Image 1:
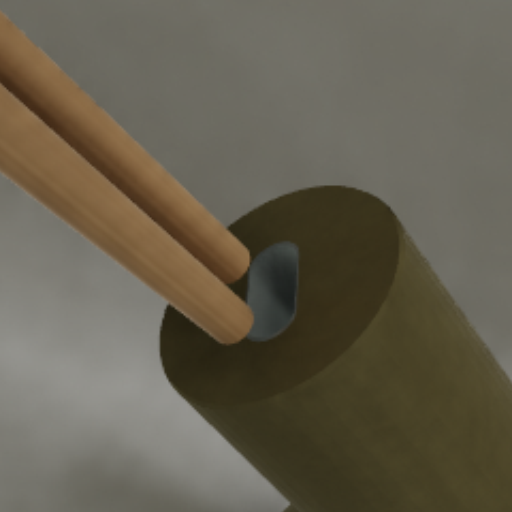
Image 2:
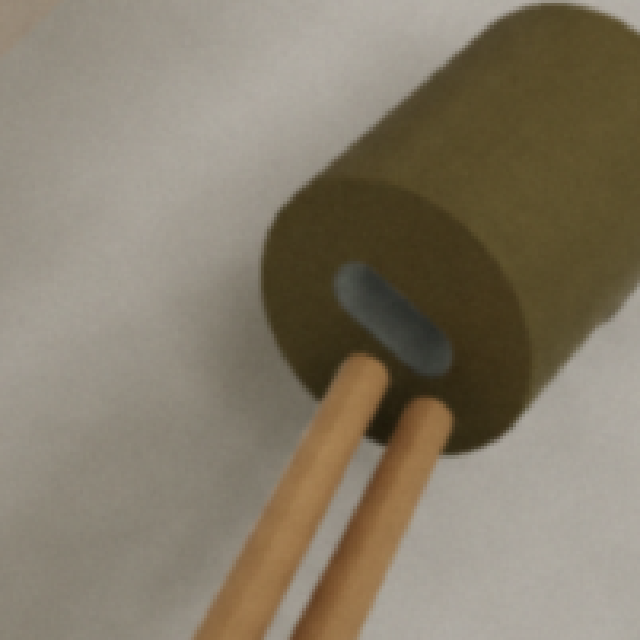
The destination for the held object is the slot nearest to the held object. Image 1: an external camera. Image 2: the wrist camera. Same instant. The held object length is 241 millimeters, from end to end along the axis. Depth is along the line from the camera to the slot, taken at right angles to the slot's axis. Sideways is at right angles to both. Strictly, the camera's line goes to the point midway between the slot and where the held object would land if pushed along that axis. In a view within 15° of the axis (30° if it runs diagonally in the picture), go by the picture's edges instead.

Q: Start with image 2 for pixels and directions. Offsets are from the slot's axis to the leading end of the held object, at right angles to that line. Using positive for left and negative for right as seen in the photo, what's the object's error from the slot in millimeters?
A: -5.2 mm
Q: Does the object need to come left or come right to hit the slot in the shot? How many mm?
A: Left, 5.2 mm
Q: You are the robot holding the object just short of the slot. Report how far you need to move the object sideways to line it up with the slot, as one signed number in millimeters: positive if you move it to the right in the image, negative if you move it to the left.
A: -5.2 mm
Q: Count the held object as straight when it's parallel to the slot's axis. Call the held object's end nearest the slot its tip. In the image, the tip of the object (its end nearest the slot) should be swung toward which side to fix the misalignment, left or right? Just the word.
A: right
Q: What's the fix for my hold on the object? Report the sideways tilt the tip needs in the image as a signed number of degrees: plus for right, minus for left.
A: 12°
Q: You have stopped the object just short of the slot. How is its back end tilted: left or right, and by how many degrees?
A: Right, 12°
